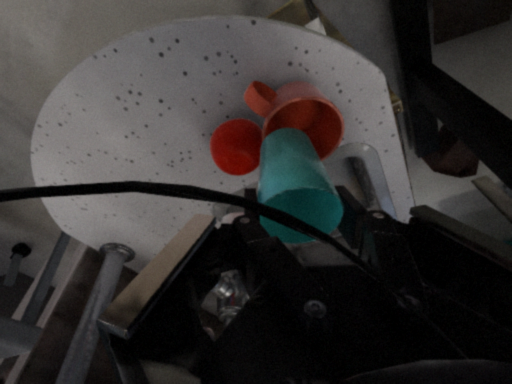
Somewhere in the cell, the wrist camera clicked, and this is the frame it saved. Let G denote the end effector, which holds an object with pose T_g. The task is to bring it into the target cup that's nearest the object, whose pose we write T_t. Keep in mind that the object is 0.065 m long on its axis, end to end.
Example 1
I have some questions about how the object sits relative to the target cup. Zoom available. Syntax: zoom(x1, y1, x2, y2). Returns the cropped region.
zoom(200, 50, 380, 230)
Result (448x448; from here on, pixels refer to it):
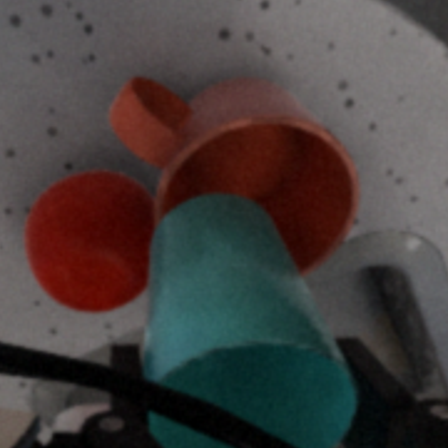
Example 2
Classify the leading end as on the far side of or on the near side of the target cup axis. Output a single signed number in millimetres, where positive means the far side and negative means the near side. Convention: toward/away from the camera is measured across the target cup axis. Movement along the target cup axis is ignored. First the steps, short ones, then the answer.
Leading end at [213, 246], target cup at [255, 214]
Gap along the axis ≈ 3.0 mm
Pushed straight in, it lands at [212, 240]
Its miss has a component of 16.2 px to the far side
Scale that way ≈ 2.85 px/mm
Offset = 16.2 / 2.85 = 5.7 mm
Answer: 5.7
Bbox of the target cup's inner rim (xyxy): [161, 124, 351, 287]
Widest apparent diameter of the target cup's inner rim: 194 px
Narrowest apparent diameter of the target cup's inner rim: 157 px
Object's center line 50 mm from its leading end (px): [238, 370]
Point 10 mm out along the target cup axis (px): [261, 234]
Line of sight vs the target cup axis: 35°
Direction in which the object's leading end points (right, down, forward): [-0.04, -0.70, 0.71]
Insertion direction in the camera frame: [-0.02, -0.70, 0.71]
